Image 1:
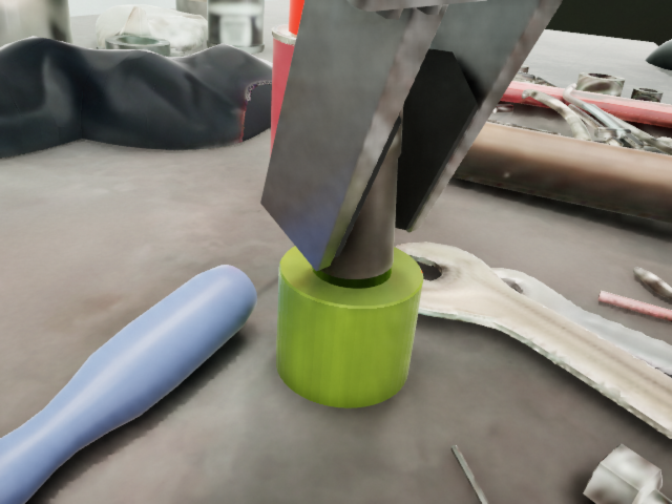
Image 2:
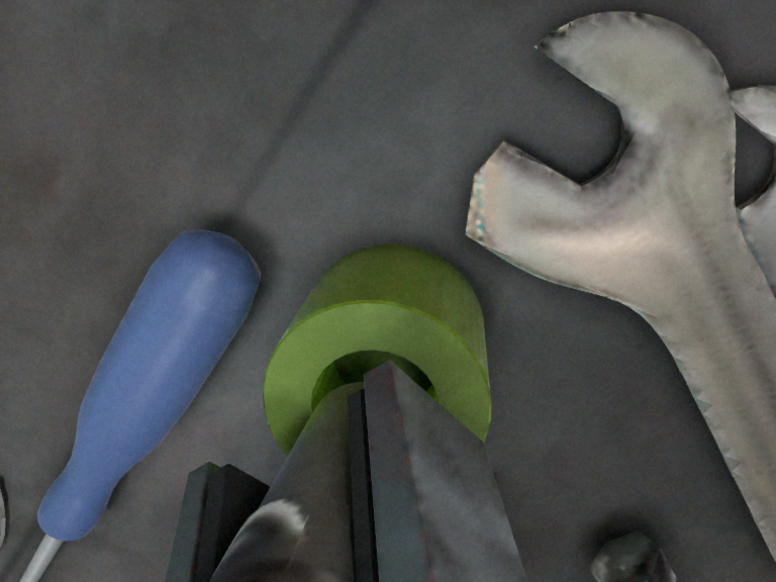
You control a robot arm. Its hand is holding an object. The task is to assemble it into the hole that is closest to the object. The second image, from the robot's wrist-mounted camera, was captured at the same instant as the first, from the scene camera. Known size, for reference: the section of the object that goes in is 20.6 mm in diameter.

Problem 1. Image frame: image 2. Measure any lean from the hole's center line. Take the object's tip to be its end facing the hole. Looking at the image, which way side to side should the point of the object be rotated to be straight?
Left
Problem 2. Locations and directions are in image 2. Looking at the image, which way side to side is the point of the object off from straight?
Right
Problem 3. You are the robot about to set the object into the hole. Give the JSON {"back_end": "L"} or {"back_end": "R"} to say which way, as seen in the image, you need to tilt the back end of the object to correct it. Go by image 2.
{"back_end": "R"}
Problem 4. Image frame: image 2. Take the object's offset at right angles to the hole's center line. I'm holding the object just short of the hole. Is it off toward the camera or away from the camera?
It's off away from the camera.
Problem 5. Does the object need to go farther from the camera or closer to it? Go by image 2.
Closer to the camera, by 3.2 mm.
